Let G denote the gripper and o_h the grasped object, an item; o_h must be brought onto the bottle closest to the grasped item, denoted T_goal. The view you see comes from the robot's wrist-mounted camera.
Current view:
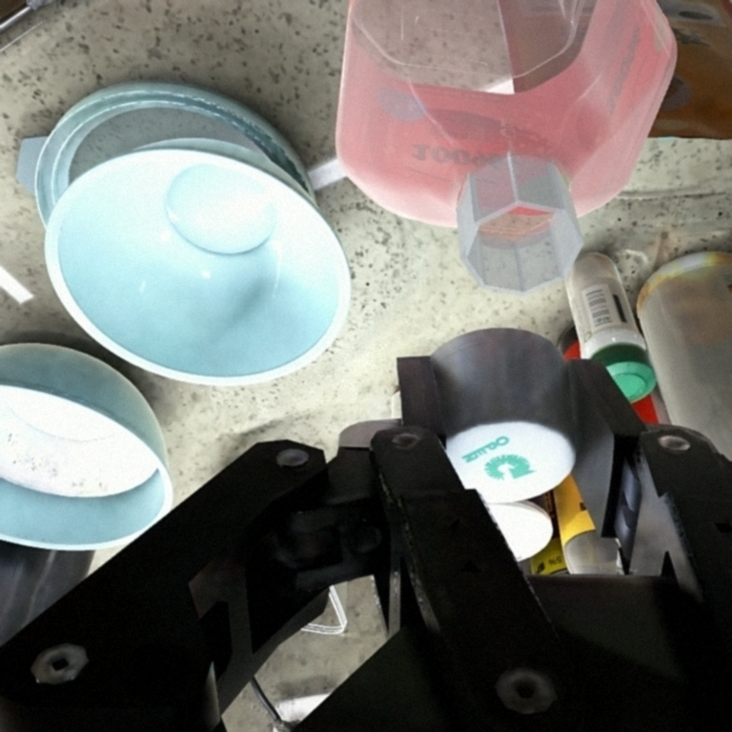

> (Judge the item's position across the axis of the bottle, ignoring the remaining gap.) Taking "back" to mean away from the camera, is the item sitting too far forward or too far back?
too far back

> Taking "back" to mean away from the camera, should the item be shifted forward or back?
forward

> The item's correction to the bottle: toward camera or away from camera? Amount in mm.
Toward camera, 16.4 mm.

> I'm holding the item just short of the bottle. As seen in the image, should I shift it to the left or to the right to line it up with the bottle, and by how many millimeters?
To the right, 10.1 mm
